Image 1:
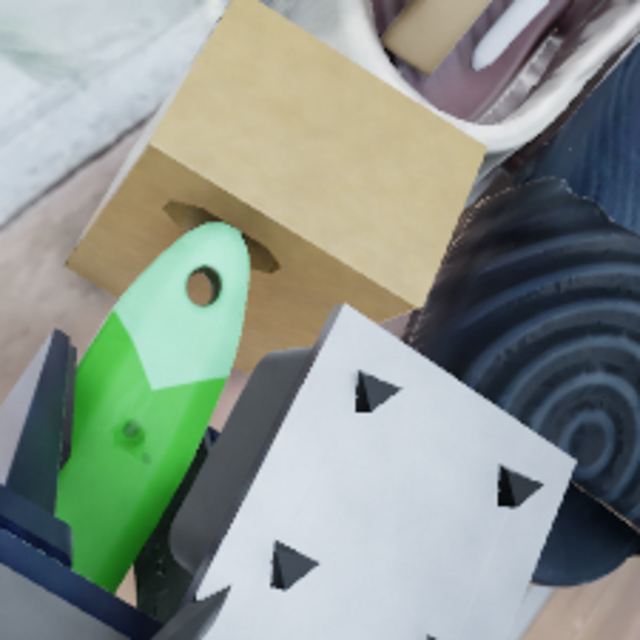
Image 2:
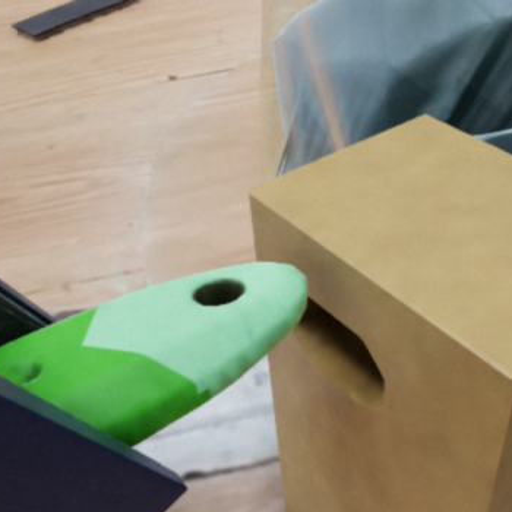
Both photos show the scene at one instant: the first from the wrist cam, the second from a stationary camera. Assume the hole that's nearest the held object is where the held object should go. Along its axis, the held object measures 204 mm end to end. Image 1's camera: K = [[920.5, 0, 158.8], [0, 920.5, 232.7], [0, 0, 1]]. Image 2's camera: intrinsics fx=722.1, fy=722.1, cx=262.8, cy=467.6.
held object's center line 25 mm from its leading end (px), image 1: [175, 330]
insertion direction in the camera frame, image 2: [0.83, -0.47, 0.30]
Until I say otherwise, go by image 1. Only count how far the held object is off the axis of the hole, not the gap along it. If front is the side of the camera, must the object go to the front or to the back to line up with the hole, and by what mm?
To the back, 17.2 mm.
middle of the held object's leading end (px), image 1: [229, 228]
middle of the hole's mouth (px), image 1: [221, 237]
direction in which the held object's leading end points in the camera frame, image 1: [0.45, -0.82, 0.37]
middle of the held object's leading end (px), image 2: [300, 279]
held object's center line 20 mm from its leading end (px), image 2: [201, 328]
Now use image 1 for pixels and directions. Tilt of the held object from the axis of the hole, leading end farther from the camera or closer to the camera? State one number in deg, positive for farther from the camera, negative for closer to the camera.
0
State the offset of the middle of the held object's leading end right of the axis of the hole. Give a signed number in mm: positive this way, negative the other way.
0.4
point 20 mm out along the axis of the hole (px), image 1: [183, 311]
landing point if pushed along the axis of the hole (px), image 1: [238, 209]
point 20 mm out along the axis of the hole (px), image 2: [245, 397]
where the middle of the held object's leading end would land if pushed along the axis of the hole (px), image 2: [323, 268]
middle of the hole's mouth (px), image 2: [333, 351]
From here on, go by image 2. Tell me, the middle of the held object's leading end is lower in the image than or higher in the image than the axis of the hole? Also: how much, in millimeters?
14.0 mm higher
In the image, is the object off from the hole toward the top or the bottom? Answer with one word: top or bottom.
top
